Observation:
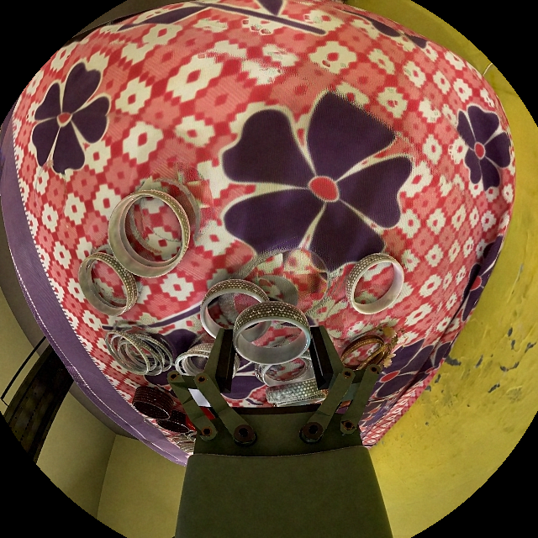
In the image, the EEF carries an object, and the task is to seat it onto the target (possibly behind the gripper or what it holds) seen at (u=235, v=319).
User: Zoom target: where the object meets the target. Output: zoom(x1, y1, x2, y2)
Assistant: zoom(140, 230, 360, 450)
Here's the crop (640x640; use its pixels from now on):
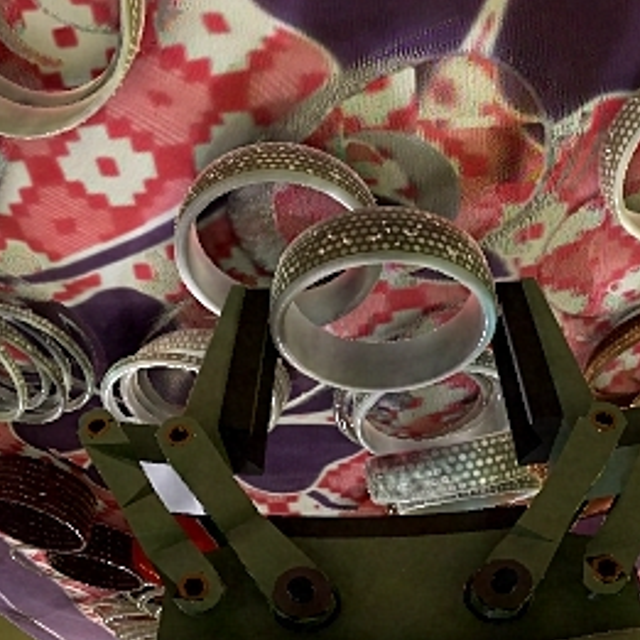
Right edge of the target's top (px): [384, 258]
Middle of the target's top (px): [277, 261]
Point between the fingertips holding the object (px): [383, 295]
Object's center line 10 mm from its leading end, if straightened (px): [385, 307]
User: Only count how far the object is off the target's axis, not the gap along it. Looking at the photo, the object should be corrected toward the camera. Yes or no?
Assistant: Yes
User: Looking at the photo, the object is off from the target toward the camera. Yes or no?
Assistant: No
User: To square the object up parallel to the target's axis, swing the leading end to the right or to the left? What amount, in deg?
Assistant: 3 degrees left
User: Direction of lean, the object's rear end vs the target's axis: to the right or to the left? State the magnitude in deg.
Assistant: 3 degrees left
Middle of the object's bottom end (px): [381, 284]
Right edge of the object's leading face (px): [487, 282]
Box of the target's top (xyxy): [173, 171, 382, 333]
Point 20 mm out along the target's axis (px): [274, 306]
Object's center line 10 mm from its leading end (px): [382, 309]
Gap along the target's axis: 5.6 mm
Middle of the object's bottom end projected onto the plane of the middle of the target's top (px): [380, 273]
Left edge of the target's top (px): [174, 261]
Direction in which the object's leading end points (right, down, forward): [-0.02, -0.52, 0.85]
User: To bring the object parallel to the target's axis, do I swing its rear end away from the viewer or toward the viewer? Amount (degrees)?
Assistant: 6 degrees toward
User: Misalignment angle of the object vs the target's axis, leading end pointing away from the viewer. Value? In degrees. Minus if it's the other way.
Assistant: -6
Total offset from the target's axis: 31.8 mm
